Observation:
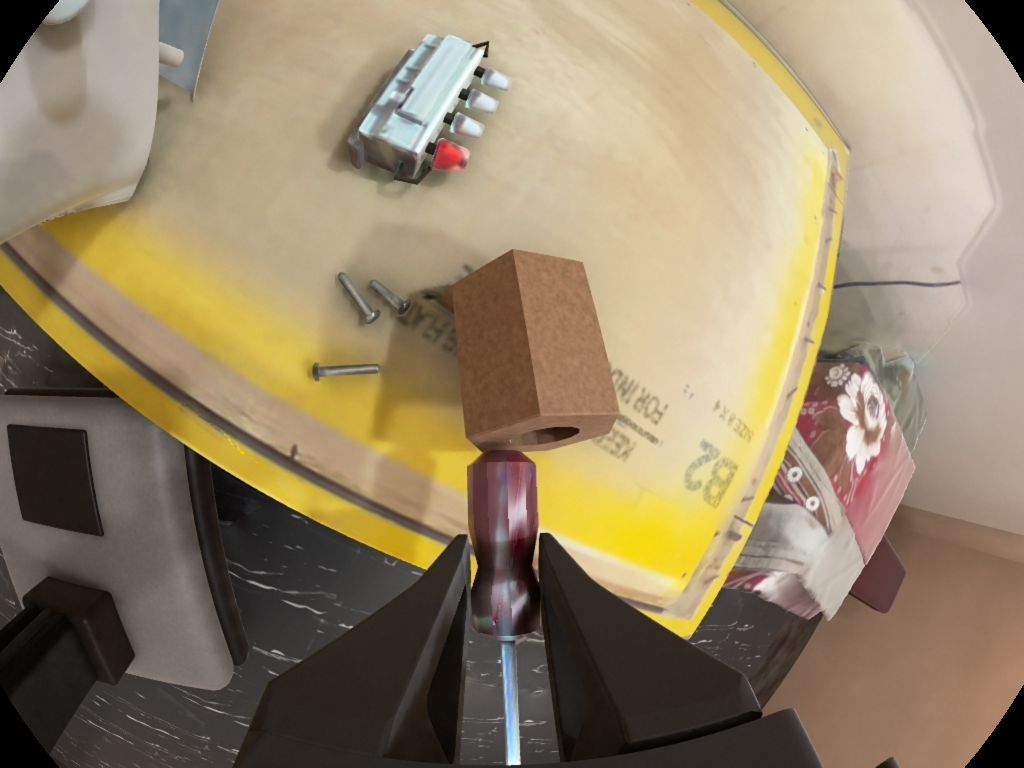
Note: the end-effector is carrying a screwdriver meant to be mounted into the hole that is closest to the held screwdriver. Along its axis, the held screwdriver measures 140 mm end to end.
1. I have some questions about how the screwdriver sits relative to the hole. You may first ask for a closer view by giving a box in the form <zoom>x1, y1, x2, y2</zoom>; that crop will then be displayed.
<zoom>360, 320, 710, 670</zoom>
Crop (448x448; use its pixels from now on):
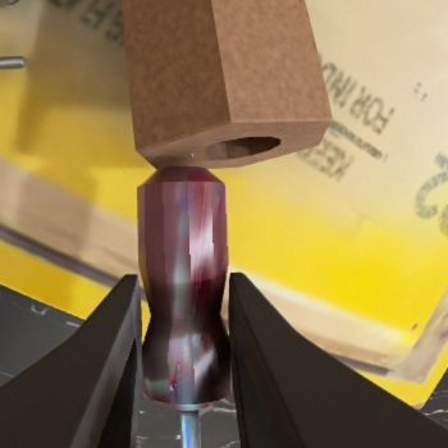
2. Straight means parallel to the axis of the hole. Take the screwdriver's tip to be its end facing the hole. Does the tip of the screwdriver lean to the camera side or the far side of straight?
It leans to the camera side, by 2°.
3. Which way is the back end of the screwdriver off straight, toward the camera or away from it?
Away from the camera, by 2°.
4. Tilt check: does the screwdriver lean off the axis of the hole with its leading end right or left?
right
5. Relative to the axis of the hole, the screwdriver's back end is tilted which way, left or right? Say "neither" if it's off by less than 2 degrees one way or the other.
left
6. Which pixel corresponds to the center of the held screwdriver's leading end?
[181, 169]
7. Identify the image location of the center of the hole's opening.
[236, 149]
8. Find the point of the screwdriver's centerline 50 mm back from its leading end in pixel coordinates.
[188, 380]
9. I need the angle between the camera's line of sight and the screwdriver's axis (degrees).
82 degrees
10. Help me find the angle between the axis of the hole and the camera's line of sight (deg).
78 degrees
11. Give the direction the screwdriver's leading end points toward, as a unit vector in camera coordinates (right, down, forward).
[-0.03, -0.95, 0.31]
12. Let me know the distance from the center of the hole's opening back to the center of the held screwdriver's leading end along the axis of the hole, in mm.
2.8 mm
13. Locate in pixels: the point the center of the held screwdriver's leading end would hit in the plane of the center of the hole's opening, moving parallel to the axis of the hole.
[180, 158]
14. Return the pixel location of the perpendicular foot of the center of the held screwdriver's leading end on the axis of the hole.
[238, 160]
